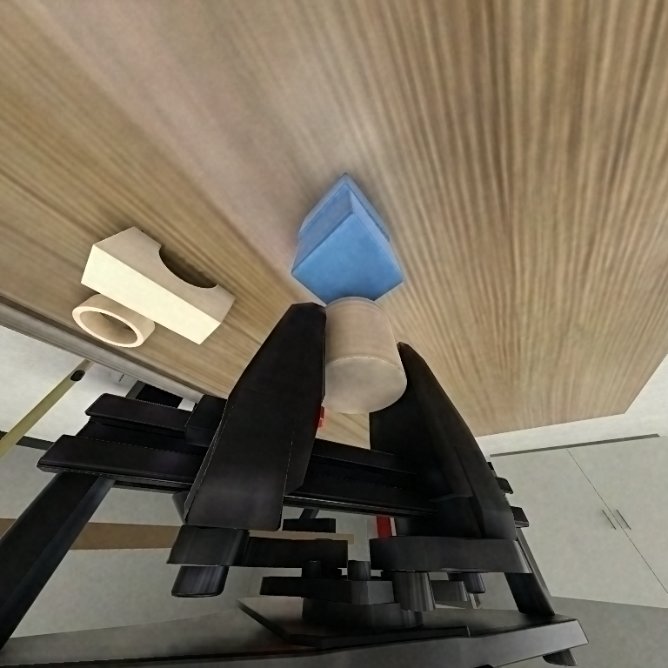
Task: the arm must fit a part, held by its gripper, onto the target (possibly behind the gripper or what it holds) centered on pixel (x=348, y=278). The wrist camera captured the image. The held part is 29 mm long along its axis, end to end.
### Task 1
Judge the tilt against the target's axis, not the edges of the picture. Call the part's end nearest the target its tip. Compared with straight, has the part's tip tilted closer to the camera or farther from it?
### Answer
Farther from the camera.
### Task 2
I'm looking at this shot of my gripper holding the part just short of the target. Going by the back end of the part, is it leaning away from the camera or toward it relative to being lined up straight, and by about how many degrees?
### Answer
Toward the camera, 5°
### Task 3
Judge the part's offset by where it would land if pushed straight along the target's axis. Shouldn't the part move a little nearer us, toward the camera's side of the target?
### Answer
Yes
